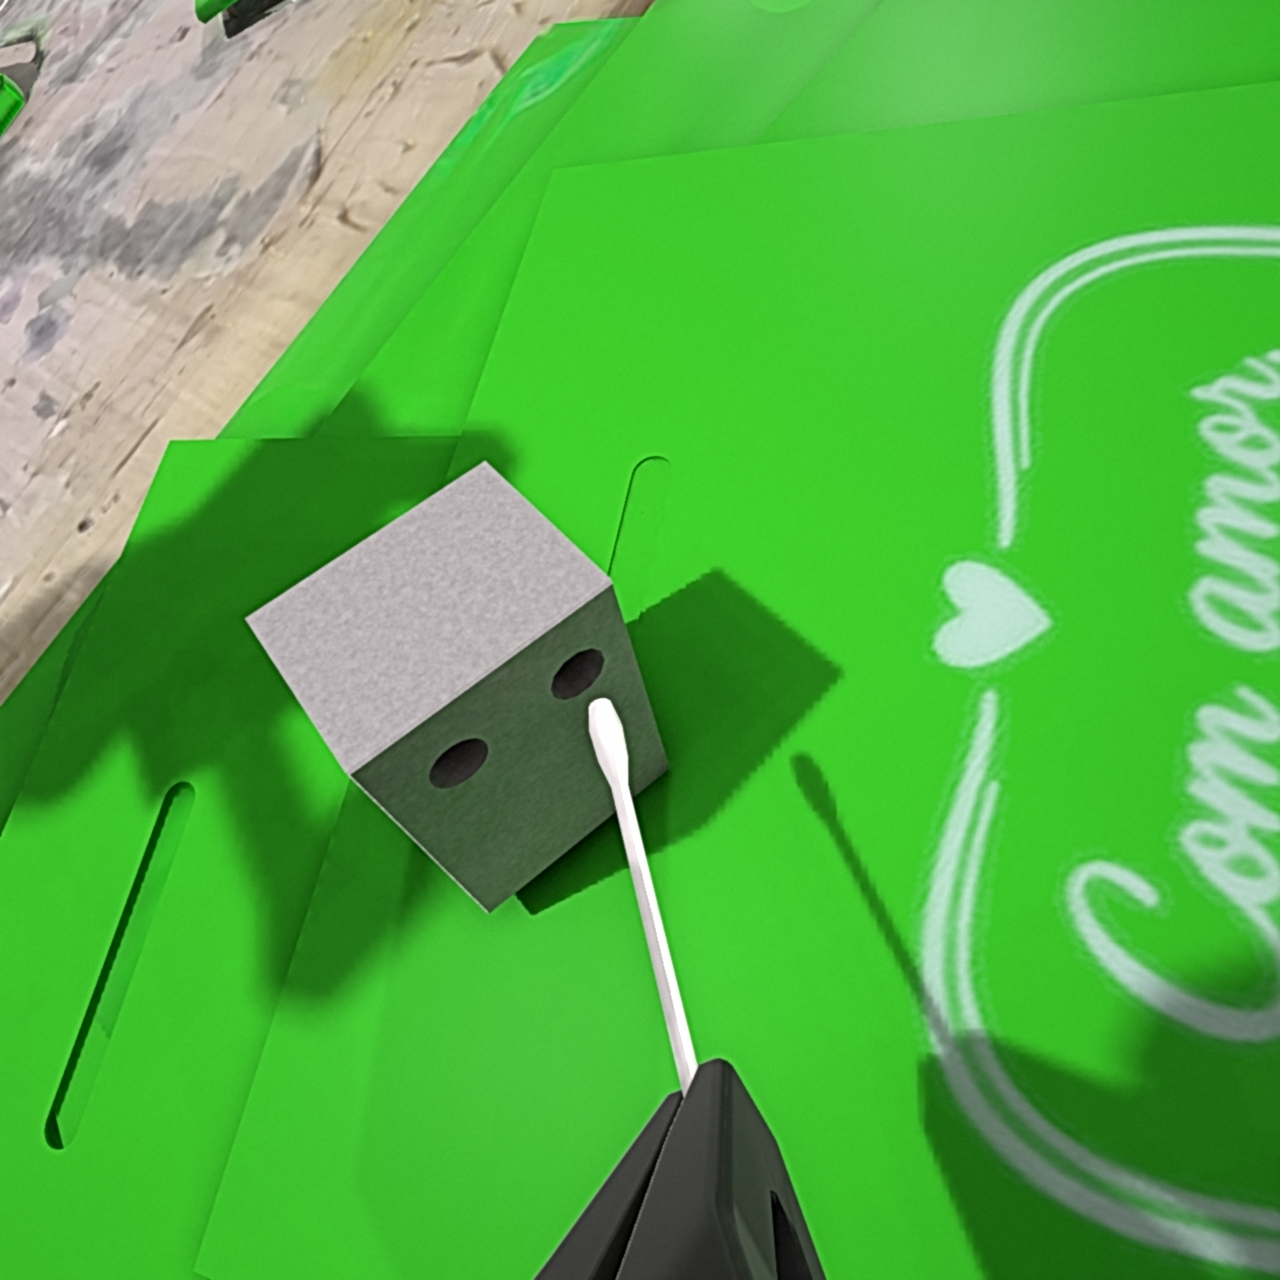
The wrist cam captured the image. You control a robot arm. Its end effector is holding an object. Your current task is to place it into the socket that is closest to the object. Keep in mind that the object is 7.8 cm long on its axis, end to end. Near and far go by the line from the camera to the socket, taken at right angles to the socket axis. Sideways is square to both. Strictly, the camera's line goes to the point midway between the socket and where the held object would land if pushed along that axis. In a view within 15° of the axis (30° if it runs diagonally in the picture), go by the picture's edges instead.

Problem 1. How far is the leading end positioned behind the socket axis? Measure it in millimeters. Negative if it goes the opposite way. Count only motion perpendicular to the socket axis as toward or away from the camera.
-0.5
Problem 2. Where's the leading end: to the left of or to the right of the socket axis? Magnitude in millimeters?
0.3 mm left
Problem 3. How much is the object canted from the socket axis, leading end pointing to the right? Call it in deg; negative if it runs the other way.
+24
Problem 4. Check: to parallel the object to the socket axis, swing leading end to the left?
yes
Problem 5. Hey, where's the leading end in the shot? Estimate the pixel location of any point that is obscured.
[598, 699]
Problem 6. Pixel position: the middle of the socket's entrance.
[578, 674]
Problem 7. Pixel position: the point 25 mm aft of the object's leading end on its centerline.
[633, 844]
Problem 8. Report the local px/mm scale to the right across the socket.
6.4
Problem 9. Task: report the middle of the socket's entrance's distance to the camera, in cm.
14.0 cm
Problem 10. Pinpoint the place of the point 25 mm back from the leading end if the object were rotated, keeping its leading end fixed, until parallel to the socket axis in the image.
[704, 812]
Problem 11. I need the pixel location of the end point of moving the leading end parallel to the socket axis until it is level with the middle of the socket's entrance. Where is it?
[575, 674]
